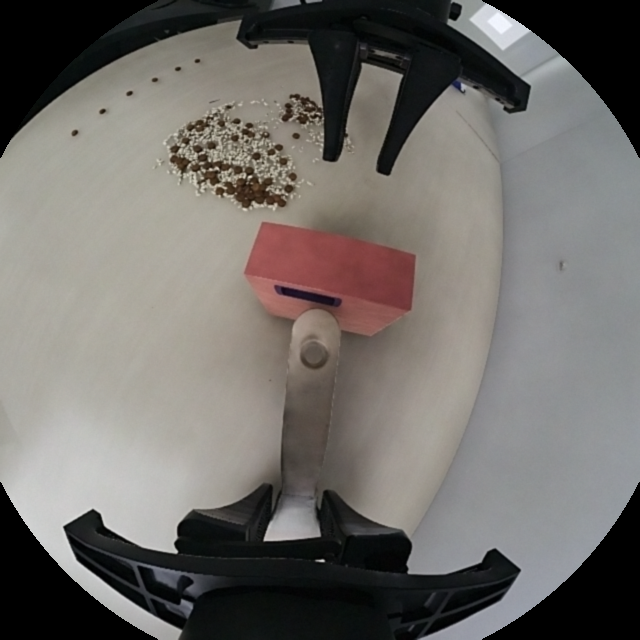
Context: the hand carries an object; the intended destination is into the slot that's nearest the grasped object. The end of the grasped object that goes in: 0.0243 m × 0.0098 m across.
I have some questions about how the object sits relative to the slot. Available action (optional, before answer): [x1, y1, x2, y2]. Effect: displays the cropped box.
[200, 250, 450, 500]
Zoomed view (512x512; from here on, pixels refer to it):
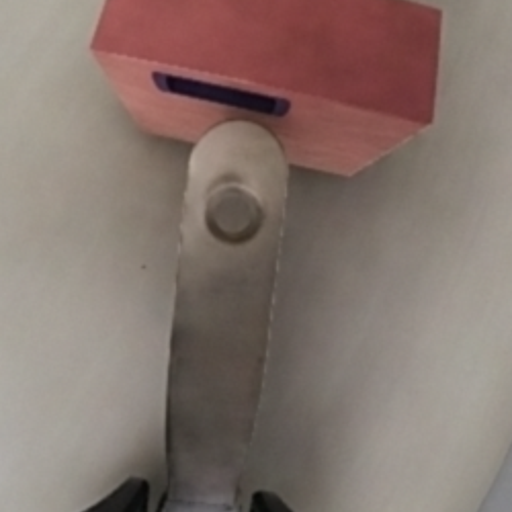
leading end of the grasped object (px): (243, 119)
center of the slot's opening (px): (220, 94)
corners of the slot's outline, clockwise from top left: (163, 75), (278, 99), (273, 113), (168, 91)
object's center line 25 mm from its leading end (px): (232, 220)
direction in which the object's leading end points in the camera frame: [0.11, -0.99, 0.12]
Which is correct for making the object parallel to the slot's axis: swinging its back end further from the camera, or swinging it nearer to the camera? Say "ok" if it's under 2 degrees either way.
nearer
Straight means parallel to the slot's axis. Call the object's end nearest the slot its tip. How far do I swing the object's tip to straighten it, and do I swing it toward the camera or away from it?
5°, away from the camera
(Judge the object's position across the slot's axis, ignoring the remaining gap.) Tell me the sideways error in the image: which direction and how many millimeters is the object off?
Right, 6.8 mm
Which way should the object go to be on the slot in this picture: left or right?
left
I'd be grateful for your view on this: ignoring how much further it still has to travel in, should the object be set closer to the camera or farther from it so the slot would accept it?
closer
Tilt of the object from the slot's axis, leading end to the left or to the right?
left
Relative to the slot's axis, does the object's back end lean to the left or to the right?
right
